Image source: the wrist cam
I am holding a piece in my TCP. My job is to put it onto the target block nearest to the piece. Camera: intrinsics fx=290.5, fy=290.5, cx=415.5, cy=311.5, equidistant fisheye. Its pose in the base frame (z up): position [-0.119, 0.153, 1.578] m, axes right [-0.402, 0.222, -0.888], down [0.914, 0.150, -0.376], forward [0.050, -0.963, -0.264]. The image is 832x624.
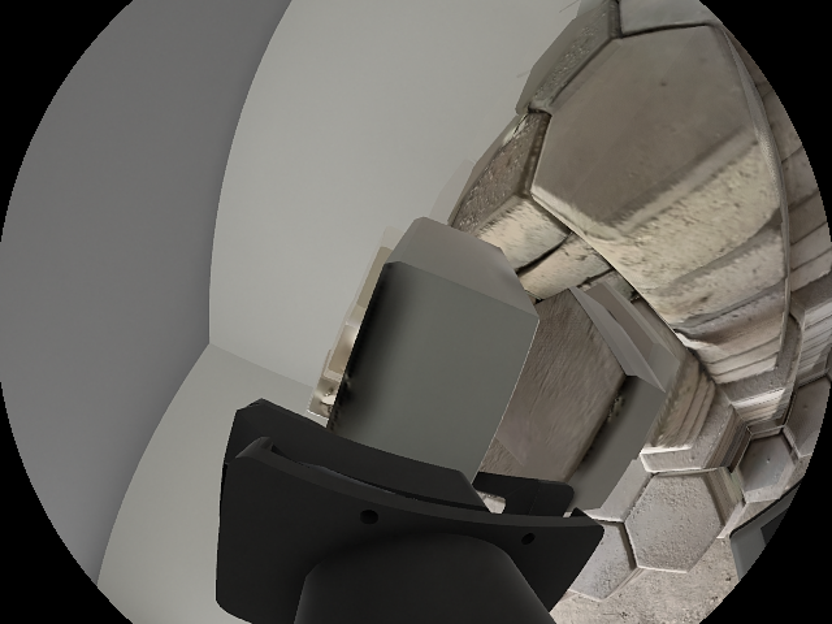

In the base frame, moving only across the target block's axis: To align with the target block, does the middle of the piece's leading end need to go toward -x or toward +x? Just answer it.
-x

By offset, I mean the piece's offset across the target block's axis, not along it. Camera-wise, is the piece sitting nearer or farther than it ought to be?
nearer

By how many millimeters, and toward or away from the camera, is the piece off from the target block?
11 mm toward the camera.

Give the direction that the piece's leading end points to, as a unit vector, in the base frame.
[-0.05, 0.20, -0.98]

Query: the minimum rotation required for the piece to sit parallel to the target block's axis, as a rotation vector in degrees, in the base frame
[-11, -3, 0]

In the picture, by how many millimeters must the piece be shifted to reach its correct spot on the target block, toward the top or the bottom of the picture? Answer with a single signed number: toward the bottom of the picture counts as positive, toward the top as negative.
-10 mm

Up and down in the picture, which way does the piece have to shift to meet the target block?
Up

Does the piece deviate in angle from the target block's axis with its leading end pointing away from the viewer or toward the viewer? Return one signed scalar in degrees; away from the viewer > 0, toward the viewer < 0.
-11.7

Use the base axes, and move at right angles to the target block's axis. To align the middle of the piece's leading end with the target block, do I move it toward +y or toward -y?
-y
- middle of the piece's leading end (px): [453, 385]
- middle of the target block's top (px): [521, 395]
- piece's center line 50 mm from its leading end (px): [392, 364]
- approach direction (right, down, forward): [0.89, 0.38, 0.26]
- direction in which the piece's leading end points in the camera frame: [0.93, 0.35, 0.07]
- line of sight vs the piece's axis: 74.2°
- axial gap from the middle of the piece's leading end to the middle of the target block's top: 77 mm
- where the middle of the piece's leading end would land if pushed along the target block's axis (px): [525, 407]
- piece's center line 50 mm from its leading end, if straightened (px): [394, 365]
